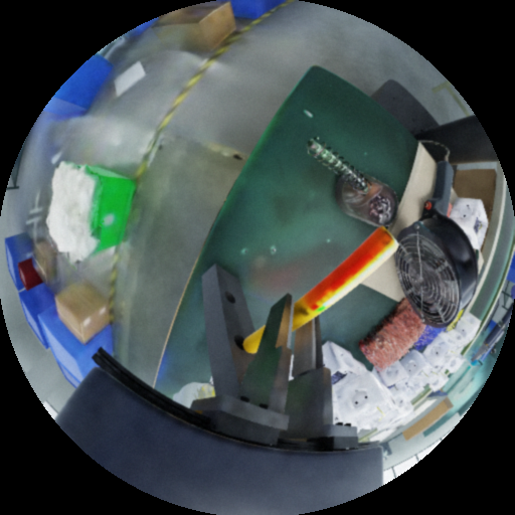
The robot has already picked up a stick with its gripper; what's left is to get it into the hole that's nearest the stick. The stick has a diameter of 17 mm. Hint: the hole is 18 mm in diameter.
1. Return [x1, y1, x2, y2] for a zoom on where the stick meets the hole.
[210, 310, 320, 420]
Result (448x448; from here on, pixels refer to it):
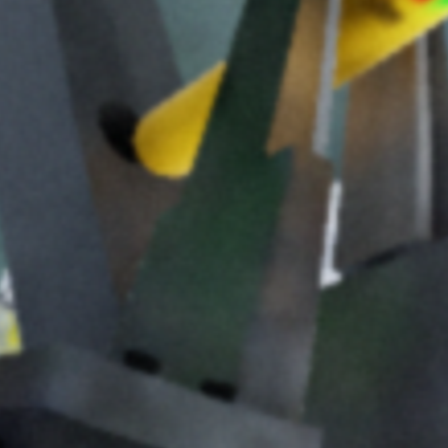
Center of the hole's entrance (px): (125, 131)
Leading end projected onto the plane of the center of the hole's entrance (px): (142, 157)
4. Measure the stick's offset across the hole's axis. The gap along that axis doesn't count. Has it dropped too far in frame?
Yes
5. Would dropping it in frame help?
No
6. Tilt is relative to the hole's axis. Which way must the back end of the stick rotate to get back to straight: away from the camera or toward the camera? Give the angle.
Away from the camera, 20°
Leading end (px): (161, 146)
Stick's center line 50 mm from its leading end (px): (301, 58)
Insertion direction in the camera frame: [-0.75, 0.63, 0.21]
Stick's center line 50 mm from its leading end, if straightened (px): (334, 36)
